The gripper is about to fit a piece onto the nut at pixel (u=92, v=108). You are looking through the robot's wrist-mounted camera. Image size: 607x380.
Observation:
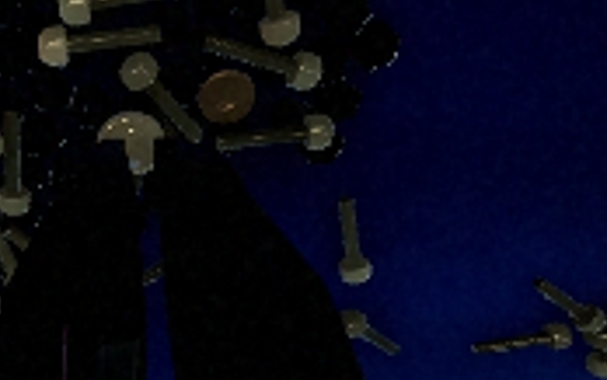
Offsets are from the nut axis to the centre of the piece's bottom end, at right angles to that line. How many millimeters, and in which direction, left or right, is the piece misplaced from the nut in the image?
6 mm, right

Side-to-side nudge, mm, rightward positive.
-6 mm

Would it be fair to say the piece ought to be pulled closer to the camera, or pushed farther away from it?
pulled

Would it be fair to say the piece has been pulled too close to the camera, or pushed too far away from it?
pushed

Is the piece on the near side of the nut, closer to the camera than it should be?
No
